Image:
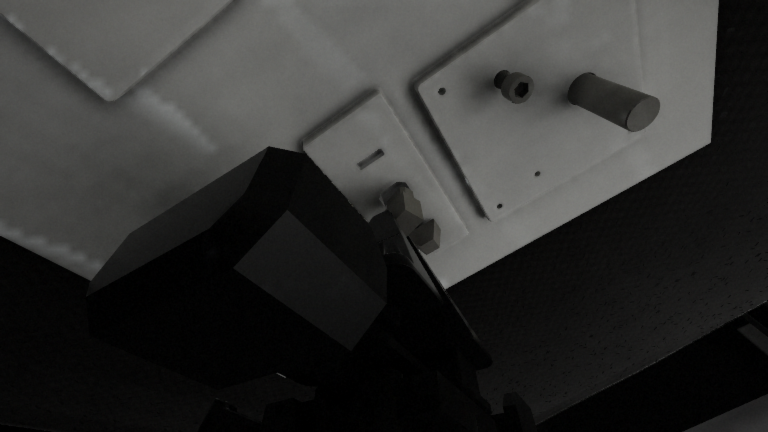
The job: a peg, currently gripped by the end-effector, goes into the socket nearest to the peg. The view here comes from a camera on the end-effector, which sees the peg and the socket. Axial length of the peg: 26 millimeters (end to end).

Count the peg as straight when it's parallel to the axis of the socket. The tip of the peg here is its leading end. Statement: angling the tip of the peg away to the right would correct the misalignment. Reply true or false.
false
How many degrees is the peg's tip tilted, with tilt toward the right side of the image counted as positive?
9°
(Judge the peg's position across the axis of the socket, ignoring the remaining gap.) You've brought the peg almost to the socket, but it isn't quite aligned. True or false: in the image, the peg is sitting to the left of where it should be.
False
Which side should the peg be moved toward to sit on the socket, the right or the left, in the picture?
left
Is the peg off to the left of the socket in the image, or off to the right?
It's off to the right.
